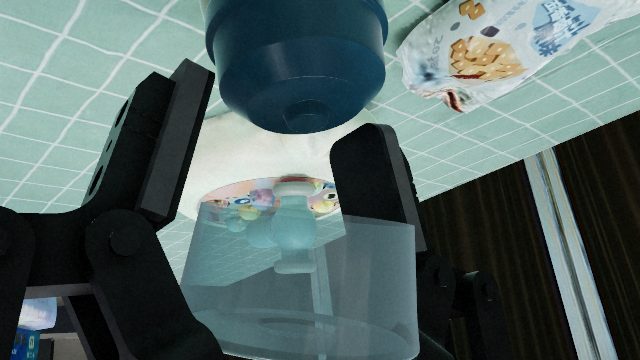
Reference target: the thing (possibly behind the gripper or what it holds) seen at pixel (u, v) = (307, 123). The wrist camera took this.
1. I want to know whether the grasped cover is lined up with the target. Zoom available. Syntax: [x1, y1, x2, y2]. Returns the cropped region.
[100, 20, 440, 360]
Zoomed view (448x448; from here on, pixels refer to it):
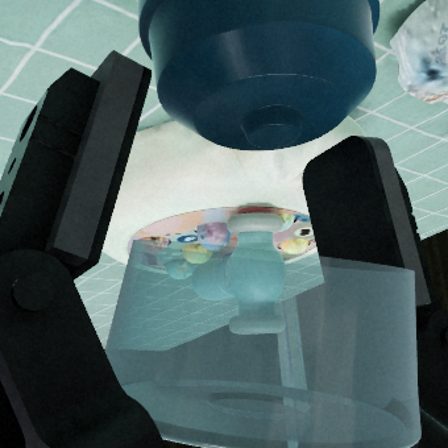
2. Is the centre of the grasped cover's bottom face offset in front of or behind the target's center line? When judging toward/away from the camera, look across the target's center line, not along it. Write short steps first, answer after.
Leading end at (274, 256), target at (273, 136)
Gap along the axis ≈ 24.7 mm
Pushed straight on, it lands at (260, 129)
Its miss has a component of 8.7 px toward the viewer
Scale that way ≈ 2.5 px/mm
Offset = 8.7 / 2.5 = 3.5 mm
Answer: in front
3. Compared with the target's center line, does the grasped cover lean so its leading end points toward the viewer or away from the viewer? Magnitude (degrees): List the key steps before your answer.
If it were straight, the grasped cover would be seen about 73° from end-on
It's seen about 88° from end-on
Its back end leans 88 - 73 = 15° away from the viewer, so its leading end points toward the viewer
Answer: toward, 15°
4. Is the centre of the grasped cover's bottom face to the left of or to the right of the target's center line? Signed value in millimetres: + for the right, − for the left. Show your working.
Leading end at (274, 256), target at (273, 136)
Gap along the axis ≈ 24.7 mm
Pushed straight on, it lands at (260, 129)
Its miss has a component of 11.8 px to the left
Scale that way ≈ 5.34 px/mm
Offset = 11.8 / 5.34 = 2.2 mm
Answer: -2.2
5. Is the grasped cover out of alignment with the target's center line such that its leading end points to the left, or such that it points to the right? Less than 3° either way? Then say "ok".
right
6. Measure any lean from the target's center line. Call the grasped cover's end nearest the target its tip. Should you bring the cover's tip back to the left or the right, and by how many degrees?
The left, 13°
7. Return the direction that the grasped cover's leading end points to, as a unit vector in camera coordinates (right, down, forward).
[0.11, -0.99, 0.11]
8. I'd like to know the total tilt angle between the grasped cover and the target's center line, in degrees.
20°
